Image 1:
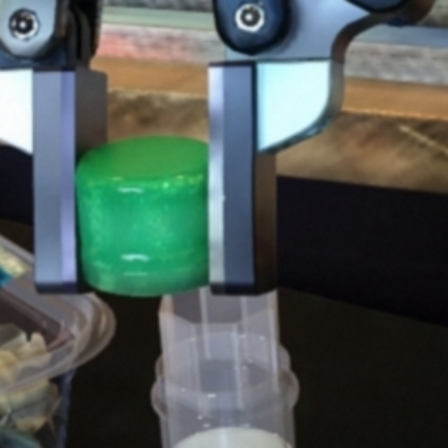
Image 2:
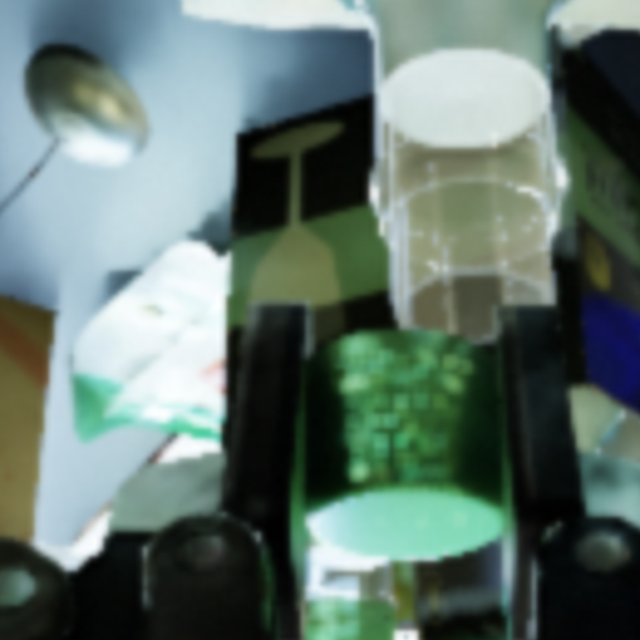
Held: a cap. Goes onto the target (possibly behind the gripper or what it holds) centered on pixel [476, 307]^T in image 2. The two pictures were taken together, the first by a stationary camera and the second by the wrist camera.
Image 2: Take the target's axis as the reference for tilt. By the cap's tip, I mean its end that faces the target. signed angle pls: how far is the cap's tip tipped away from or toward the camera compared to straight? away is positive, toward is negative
+4°
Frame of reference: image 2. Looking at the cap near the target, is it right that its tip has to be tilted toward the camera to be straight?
Yes
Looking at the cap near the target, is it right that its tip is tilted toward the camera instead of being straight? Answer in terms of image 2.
No
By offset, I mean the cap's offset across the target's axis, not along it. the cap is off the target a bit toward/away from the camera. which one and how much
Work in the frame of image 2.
away, 3.6 mm
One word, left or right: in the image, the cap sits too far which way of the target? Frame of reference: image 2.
left
